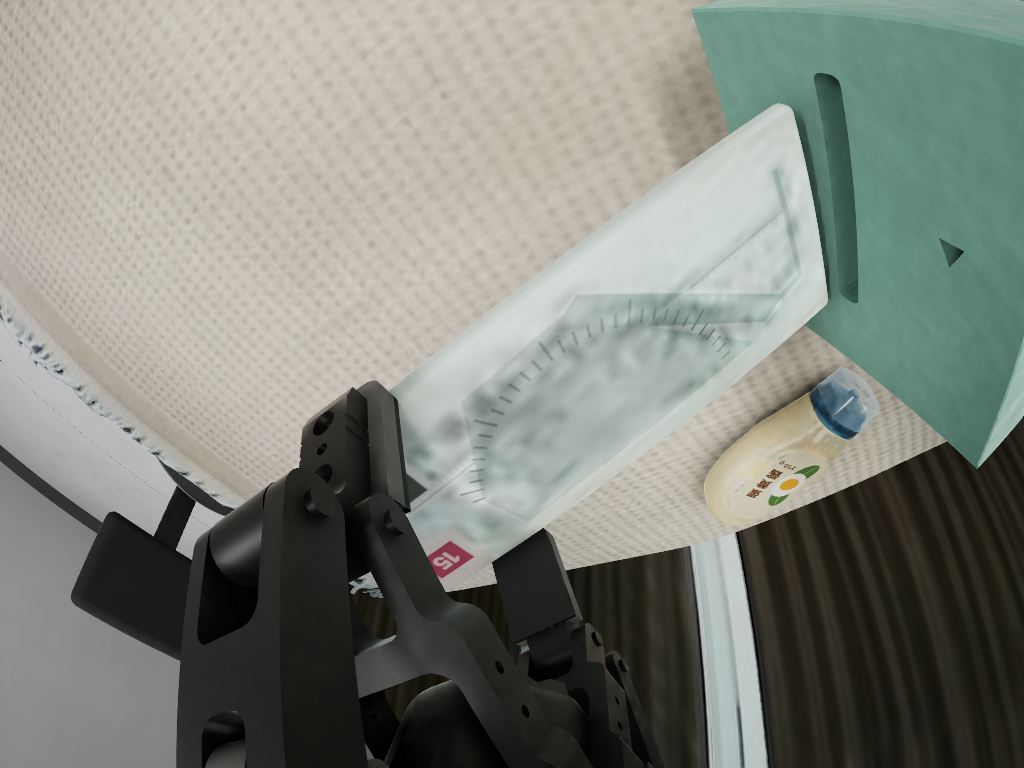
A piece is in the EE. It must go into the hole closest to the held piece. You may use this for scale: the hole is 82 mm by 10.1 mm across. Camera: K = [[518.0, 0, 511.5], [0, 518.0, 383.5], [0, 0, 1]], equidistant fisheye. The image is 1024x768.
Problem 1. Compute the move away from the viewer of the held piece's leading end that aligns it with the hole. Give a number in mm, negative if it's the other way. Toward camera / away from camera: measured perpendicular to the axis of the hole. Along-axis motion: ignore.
-8
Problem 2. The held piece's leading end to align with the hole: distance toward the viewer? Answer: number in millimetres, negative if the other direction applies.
8
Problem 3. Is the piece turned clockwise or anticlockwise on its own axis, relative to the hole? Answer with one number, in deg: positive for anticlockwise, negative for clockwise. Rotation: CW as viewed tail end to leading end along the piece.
-1
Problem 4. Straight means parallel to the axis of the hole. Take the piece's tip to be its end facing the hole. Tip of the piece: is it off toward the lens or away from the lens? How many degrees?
Toward the lens, 2°
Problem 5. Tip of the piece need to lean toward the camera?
No
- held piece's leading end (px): (811, 211)
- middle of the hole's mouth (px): (843, 199)
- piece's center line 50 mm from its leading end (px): (700, 299)
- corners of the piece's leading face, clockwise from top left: (777, 100), (794, 104), (831, 302), (818, 294)
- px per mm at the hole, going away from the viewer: 1.9
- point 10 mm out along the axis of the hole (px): (823, 211)
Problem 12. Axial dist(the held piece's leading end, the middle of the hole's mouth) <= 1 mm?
no
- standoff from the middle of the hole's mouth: 8 mm
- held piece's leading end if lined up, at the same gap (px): (827, 209)
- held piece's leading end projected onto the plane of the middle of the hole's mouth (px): (827, 202)
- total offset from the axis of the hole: 9 mm
